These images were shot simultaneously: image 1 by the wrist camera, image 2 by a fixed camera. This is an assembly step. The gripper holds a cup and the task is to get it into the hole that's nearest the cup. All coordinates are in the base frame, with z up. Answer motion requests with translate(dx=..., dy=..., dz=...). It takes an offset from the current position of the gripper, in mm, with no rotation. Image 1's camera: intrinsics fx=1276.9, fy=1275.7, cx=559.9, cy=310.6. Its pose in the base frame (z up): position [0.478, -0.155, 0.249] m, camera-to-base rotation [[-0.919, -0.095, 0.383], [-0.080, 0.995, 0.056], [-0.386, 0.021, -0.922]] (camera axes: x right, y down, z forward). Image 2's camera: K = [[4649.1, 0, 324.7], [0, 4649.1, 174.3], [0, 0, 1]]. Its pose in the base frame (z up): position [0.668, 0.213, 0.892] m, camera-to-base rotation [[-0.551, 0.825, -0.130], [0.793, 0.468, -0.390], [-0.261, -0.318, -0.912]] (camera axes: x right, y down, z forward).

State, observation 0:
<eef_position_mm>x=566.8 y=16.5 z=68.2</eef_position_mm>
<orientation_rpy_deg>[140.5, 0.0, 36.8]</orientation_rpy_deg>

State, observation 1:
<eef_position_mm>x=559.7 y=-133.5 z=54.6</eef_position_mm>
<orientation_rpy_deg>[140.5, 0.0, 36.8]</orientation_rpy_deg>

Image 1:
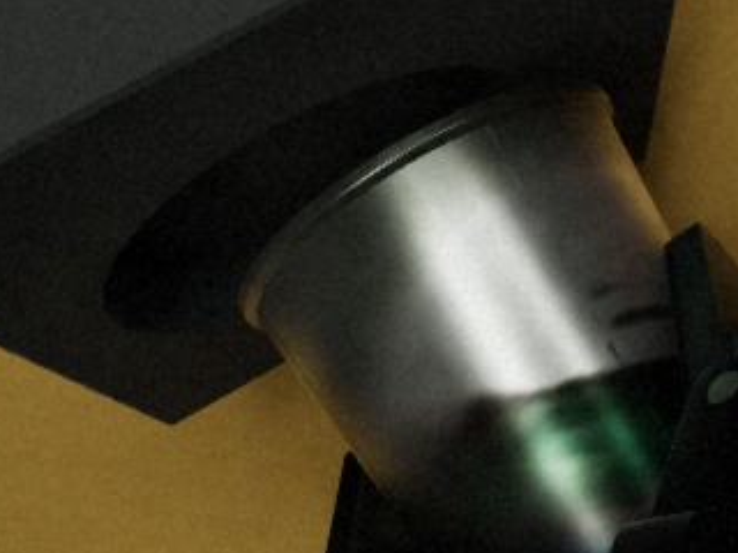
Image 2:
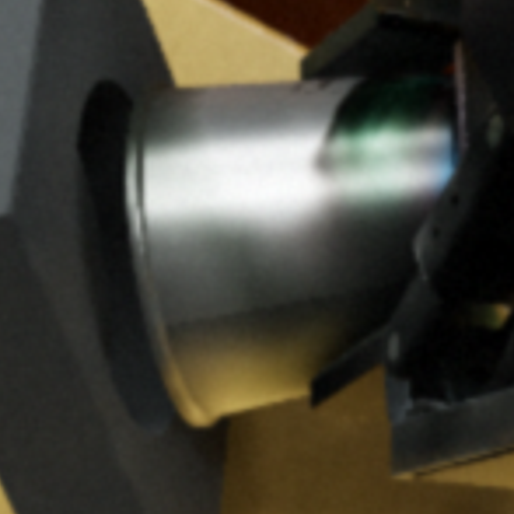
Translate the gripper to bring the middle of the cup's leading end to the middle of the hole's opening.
translate(dx=6.9, dy=1.6, dz=20.0)
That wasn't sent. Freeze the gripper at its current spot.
translate(dx=0.0, dy=0.0, dz=0.0)
